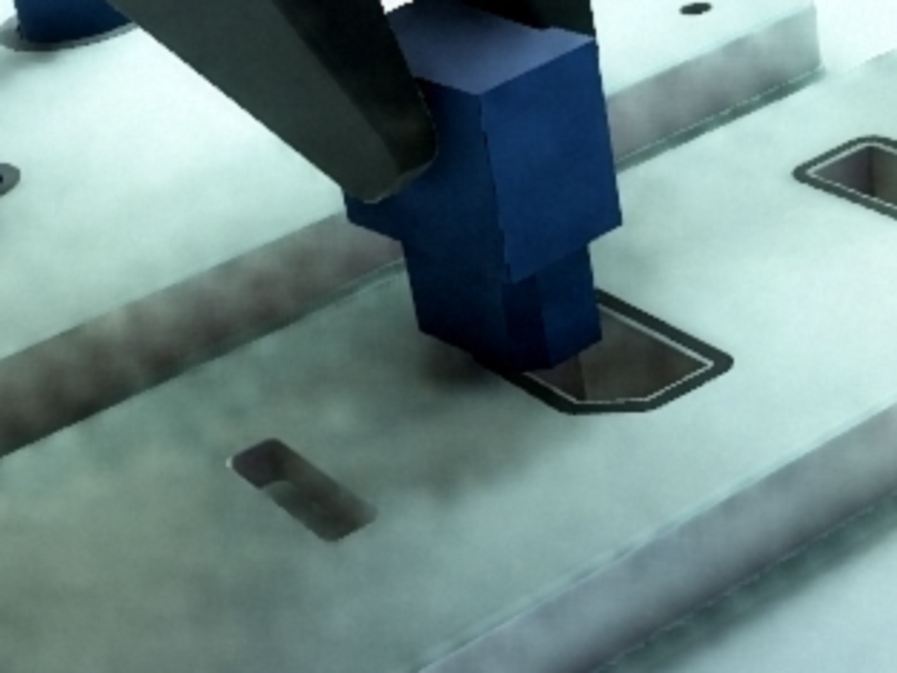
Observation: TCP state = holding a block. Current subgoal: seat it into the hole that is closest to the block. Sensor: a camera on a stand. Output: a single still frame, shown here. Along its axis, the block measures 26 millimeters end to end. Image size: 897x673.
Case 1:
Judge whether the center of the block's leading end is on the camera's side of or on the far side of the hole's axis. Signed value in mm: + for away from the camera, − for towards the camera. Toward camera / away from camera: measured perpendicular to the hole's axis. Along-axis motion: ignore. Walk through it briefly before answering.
Lower end at [502, 331], hole at [587, 350]
Gap along the axis ≈ 0.2 mm
Pushed straight in, it lands at [502, 333]
Its miss has a component of 31.5 px away from the camera
Scale that way ≈ 5.9 px/mm
Offset = 31.5 / 5.9 = 5.3 mm
=> 5.3
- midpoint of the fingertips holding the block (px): [493, 142]
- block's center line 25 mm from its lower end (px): [452, 55]
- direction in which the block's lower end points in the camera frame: [0.15, 0.88, 0.45]
